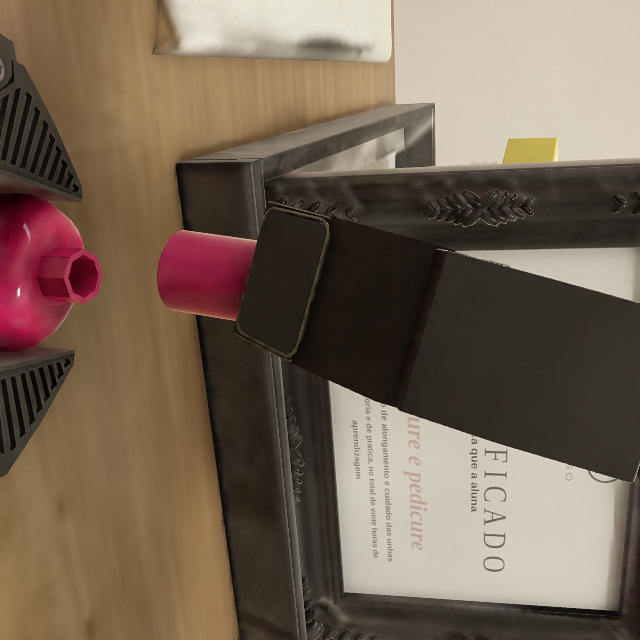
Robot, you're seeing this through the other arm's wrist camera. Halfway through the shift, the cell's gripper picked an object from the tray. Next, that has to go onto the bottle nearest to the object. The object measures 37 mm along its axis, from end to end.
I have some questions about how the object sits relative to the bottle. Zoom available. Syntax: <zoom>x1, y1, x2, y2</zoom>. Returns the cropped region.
<zoom>0, 110, 370, 480</zoom>
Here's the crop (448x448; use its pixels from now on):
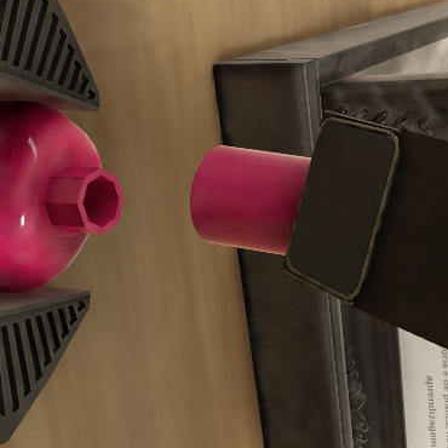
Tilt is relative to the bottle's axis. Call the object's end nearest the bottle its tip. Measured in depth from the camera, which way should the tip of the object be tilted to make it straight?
Away from the camera
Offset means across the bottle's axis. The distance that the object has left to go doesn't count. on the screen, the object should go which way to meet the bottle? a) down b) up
a
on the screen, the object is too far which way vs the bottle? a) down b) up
b
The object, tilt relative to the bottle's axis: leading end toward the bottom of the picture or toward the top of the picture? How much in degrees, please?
Up, 5°
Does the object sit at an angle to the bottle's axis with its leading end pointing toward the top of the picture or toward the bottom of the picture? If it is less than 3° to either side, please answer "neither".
Up
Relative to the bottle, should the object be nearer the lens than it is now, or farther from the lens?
Farther
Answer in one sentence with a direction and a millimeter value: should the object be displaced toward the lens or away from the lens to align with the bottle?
It should be displaced 6.1 mm away from the lens.
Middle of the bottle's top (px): (101, 201)
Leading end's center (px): (214, 194)
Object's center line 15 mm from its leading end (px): (288, 205)
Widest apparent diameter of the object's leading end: 98 px
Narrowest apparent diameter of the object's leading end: 49 px
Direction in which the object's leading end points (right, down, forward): [-0.94, -0.16, 0.30]
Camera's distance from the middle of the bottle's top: 18.5 cm
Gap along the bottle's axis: 31.1 mm
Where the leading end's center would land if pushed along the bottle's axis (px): (80, 187)
